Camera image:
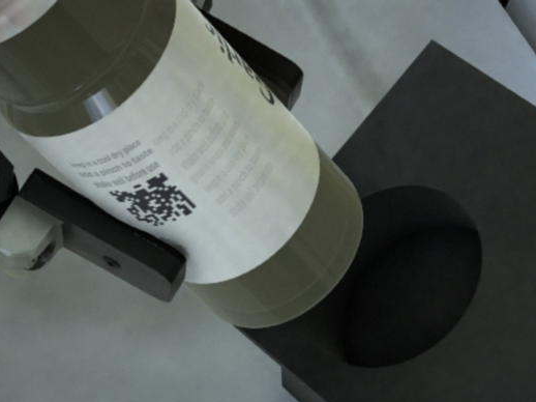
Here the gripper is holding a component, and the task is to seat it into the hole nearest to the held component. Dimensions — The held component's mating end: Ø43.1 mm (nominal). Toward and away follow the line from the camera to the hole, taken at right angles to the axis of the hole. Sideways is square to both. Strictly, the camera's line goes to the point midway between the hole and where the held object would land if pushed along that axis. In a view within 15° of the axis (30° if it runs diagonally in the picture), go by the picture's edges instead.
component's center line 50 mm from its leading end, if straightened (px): [171, 146]
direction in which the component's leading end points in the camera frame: [0.50, 0.51, 0.70]
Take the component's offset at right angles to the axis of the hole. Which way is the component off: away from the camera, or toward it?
away
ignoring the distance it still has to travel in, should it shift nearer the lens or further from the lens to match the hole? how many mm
nearer the lens, 14.7 mm
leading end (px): [283, 249]
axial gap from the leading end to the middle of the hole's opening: 16.1 mm
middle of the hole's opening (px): [389, 274]
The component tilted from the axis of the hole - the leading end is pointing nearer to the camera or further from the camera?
nearer
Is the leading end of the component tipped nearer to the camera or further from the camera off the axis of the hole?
nearer
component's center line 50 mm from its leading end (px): [164, 127]
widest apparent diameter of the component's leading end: 187 px
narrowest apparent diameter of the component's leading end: 130 px
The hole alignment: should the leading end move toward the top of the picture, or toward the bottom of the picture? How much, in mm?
up, 12.2 mm
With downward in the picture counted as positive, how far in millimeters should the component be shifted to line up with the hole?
-12.2 mm
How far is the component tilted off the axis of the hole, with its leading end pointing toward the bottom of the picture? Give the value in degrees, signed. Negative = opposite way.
2.2
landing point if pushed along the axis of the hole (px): [316, 278]
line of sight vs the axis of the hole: 36.8°
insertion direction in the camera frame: [0.46, 0.43, 0.78]
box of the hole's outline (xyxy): [301, 185, 482, 366]
